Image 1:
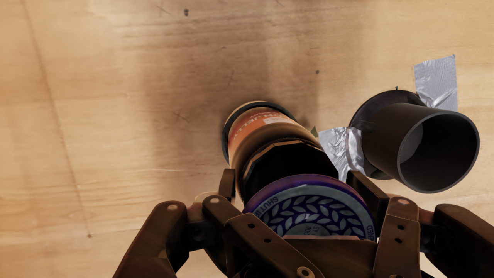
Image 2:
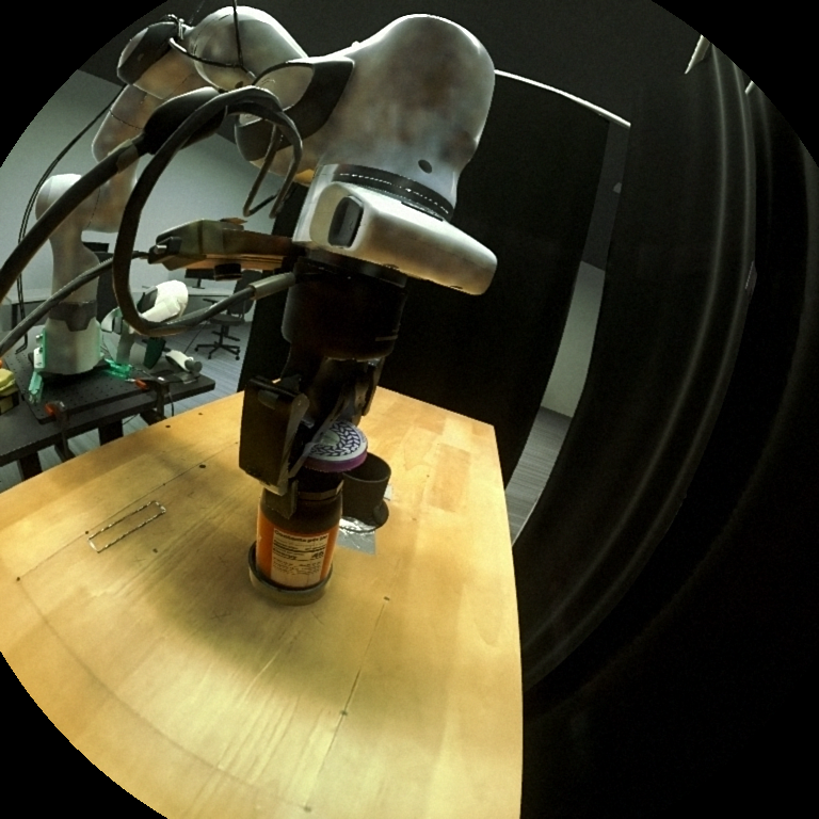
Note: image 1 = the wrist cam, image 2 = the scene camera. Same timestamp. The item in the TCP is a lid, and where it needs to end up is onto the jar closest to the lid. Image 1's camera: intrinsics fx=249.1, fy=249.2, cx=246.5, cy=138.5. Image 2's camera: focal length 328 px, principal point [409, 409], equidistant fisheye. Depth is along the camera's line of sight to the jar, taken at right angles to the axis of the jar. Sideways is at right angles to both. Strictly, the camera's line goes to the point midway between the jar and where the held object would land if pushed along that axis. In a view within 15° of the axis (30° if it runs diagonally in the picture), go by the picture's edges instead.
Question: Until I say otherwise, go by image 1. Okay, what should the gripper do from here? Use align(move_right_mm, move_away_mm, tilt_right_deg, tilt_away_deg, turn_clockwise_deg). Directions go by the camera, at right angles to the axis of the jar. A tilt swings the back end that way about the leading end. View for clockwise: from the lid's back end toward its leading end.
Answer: align(5.9, -8.0, 6, 0, 0)
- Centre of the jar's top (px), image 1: [291, 191]
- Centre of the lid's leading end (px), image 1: [303, 235]
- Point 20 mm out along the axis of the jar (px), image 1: [302, 208]
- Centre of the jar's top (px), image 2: [306, 469]
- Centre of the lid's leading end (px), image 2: [322, 443]
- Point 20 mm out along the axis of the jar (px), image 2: [310, 447]
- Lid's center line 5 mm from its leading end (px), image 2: [323, 437]
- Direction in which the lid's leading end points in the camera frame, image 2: [-0.30, 0.87, 0.39]
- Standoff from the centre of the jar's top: 28.6 mm
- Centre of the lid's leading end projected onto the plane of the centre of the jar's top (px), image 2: [316, 475]
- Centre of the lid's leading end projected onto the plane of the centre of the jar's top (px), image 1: [289, 206]

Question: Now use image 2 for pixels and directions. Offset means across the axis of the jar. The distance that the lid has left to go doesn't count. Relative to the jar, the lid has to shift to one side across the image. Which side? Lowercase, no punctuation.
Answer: left

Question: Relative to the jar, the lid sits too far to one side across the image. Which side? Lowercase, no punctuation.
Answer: right

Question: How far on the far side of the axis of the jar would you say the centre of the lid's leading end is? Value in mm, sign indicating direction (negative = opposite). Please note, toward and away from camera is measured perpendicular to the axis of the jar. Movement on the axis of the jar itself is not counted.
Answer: -5.4

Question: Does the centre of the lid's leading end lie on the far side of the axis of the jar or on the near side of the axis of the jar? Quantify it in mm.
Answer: 5.4 mm to the near side
